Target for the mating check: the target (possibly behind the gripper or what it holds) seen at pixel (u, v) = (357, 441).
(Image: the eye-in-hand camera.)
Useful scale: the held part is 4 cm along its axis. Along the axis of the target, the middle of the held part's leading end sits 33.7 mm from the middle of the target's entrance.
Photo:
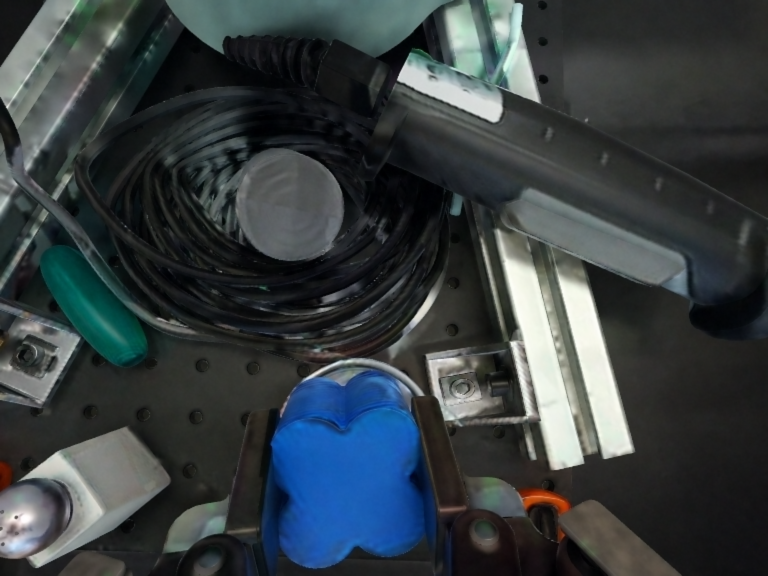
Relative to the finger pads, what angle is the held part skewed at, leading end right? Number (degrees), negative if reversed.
0

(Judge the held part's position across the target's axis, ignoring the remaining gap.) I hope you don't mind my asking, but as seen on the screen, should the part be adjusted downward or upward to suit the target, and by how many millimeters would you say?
Downward, 9 mm

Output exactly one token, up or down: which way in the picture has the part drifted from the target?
up

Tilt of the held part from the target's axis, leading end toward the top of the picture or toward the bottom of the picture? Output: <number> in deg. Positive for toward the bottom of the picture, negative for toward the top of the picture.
-12
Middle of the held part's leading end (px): [348, 429]
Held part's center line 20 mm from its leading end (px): [349, 454]
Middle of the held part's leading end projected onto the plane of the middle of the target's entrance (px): [348, 419]
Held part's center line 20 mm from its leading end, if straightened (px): [348, 438]
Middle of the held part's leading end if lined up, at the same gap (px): [358, 457]
